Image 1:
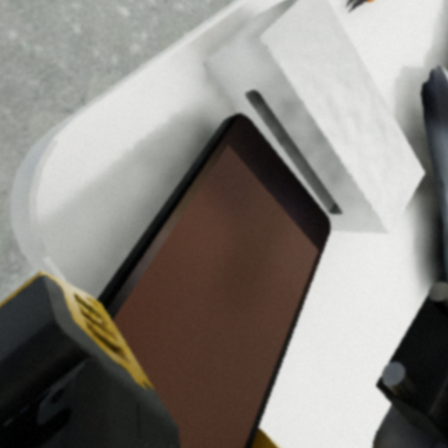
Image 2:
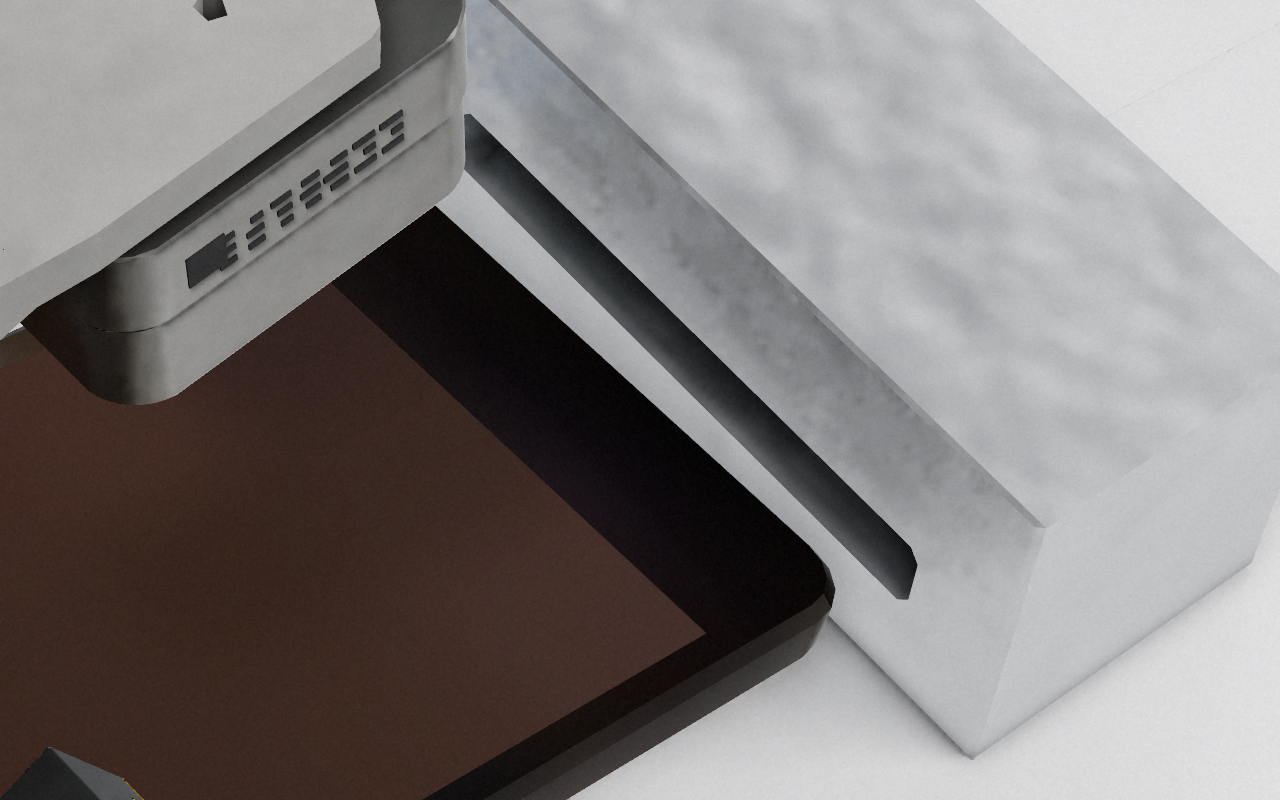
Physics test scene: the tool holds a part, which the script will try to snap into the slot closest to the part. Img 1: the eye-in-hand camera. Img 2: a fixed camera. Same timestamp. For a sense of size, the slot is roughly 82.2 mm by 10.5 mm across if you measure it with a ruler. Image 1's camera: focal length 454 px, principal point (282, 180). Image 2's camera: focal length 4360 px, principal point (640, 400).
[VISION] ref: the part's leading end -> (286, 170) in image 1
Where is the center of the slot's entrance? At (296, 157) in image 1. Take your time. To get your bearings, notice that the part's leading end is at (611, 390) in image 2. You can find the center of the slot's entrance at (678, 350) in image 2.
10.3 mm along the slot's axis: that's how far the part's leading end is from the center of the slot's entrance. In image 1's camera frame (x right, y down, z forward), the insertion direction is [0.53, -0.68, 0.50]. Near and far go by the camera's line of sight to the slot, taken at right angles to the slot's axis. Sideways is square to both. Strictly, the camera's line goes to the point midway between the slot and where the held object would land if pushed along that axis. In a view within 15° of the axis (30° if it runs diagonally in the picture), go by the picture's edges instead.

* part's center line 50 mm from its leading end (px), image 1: (245, 251)
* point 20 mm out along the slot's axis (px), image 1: (275, 184)
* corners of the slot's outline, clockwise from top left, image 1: (243, 93), (256, 88), (344, 214), (329, 214)
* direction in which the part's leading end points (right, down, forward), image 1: [0.35, -0.69, 0.64]
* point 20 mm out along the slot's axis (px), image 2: (548, 430)
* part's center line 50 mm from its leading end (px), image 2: (299, 551)
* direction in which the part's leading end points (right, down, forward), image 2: [0.68, -0.35, 0.64]
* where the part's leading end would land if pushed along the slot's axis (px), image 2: (678, 348)
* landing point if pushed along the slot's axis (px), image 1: (296, 157)
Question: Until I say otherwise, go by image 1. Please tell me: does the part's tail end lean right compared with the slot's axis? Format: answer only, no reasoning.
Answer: yes
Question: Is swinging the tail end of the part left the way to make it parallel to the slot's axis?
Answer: yes
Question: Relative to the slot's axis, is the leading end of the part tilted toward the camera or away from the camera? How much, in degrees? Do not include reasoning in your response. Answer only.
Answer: away, 10°
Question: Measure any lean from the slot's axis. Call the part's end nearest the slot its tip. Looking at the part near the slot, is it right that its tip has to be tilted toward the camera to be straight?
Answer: Yes
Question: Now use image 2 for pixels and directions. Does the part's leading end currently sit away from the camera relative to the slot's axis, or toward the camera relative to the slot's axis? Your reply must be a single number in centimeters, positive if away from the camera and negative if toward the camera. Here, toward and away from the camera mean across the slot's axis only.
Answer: -0.02
